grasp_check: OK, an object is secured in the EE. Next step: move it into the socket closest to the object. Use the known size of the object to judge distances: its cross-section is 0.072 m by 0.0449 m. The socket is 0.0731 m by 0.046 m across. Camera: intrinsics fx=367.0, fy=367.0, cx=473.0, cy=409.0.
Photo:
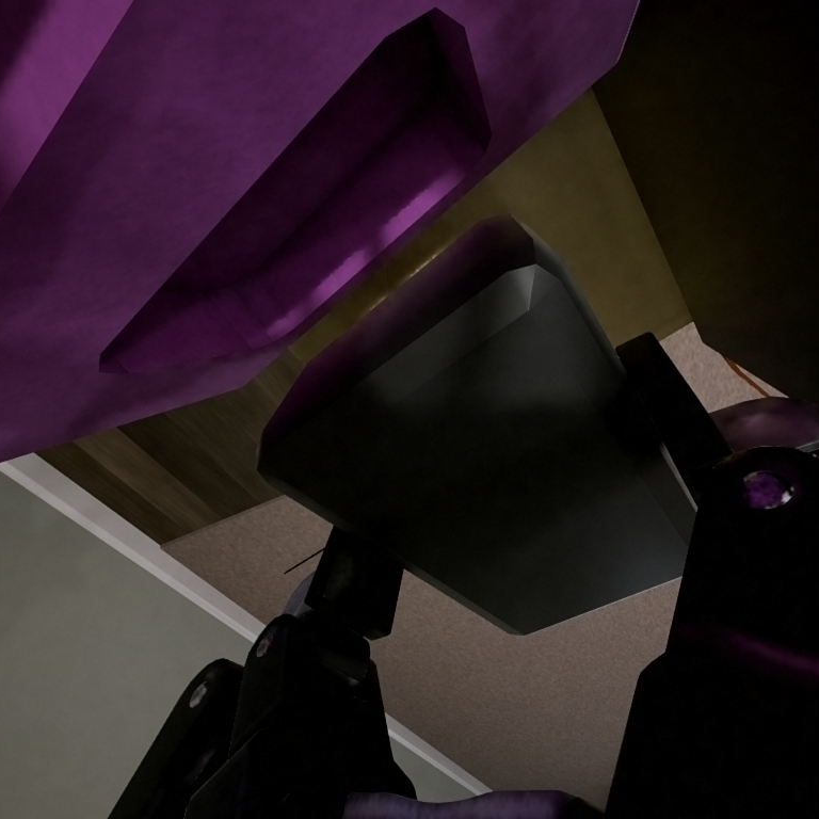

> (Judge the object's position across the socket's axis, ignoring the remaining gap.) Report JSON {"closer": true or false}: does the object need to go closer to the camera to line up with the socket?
{"closer": true}
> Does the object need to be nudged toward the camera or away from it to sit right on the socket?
Toward it
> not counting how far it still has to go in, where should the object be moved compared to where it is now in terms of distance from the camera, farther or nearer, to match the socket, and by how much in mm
nearer, 7.3 mm
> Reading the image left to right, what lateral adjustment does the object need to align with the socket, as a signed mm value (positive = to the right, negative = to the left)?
-0.6 mm
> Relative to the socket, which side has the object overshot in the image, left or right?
Right
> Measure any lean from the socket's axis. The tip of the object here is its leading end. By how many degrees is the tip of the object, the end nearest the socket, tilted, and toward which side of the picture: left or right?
8° to the left
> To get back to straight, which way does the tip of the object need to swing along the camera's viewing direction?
Away from the camera
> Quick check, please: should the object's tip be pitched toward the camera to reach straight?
No
